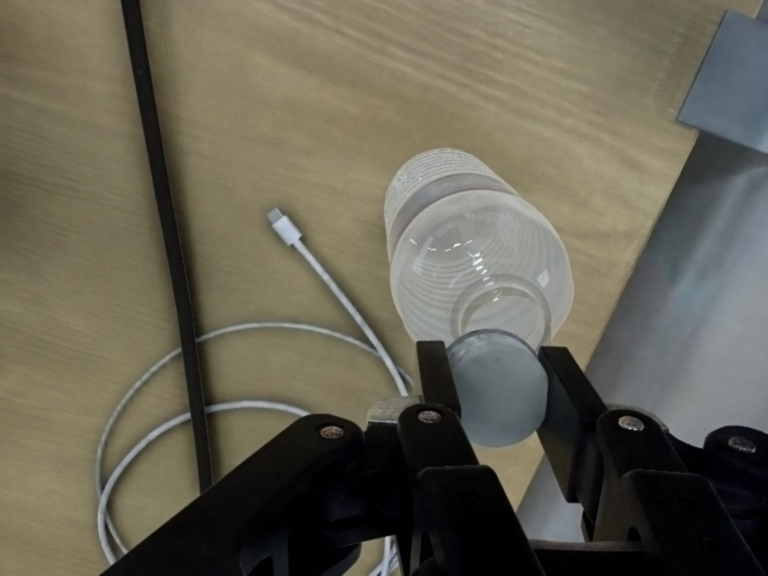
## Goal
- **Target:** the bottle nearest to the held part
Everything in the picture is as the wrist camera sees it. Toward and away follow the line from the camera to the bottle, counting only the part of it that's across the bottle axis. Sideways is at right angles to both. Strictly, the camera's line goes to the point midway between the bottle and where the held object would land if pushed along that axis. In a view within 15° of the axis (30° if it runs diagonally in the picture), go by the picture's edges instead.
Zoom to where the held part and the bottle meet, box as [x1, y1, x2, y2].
[360, 250, 600, 490]
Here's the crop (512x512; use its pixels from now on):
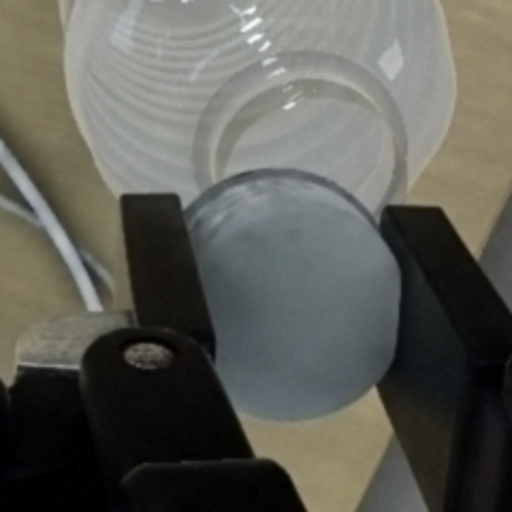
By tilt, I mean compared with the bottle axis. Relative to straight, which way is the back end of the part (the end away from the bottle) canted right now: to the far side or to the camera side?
Camera side
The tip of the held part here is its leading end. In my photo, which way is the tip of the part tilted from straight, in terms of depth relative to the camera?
Away from the camera
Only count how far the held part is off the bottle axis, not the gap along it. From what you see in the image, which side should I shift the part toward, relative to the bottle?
The right
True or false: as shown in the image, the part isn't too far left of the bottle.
False
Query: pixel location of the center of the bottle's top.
[304, 164]
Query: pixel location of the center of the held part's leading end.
[273, 283]
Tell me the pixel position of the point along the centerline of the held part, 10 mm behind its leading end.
[288, 309]
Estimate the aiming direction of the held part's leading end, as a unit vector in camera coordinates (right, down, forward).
[-0.02, -0.15, 0.99]
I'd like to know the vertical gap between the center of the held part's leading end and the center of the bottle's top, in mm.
28.7
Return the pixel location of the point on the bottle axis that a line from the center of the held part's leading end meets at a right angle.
[349, 255]
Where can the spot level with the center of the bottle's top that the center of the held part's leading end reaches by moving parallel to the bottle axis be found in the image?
[238, 189]
